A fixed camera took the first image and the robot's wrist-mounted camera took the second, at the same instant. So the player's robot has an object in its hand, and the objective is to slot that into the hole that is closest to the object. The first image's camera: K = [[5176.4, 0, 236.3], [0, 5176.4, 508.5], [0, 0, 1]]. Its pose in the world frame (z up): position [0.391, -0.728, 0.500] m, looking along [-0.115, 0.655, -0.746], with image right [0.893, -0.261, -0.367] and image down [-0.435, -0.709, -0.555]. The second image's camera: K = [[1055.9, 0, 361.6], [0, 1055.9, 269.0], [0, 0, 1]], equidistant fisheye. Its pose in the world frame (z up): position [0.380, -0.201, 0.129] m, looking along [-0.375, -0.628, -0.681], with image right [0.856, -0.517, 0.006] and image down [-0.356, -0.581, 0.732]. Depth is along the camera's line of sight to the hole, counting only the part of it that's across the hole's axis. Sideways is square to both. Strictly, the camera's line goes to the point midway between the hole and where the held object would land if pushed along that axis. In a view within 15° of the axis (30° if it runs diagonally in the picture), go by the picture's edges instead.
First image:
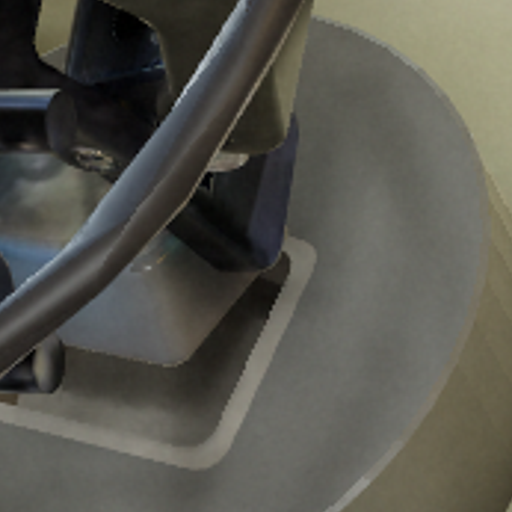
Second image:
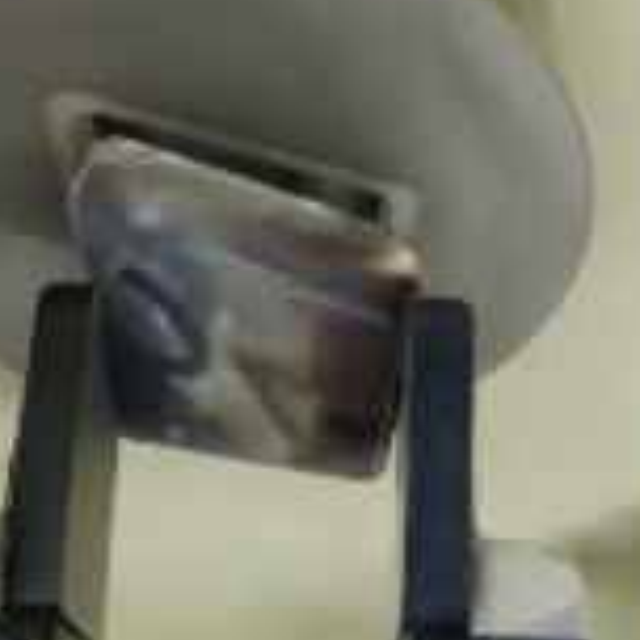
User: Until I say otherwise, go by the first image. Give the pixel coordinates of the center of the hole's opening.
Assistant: (124, 305)

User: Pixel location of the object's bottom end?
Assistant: (120, 268)

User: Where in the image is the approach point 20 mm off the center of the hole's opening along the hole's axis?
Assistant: (62, 211)

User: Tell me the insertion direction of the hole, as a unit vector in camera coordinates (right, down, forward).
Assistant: [0.37, 0.56, 0.75]

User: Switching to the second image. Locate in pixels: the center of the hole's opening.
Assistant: (227, 238)

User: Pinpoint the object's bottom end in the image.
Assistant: (244, 283)

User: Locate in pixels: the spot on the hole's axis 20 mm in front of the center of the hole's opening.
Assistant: (214, 357)

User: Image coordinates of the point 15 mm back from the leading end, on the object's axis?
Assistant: (237, 348)

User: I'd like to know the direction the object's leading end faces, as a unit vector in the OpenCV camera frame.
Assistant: [-0.04, -0.49, 0.87]

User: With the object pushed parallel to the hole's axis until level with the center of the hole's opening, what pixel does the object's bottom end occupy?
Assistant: (248, 238)

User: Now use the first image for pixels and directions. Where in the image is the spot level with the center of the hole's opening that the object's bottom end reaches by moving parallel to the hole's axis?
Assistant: (145, 305)

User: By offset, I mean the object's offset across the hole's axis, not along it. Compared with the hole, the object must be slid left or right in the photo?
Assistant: Left

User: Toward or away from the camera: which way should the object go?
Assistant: Away from the camera

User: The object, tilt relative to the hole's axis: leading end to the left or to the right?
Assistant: Left

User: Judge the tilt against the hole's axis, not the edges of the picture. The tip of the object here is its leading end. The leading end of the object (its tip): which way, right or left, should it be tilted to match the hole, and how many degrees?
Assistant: Right, 13°

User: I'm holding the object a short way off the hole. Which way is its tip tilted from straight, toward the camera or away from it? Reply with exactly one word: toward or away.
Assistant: toward

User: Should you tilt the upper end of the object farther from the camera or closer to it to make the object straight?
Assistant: closer

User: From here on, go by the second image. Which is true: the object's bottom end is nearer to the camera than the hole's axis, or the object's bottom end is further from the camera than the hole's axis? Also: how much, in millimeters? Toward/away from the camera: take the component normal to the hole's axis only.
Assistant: Nearer, 0.5 mm
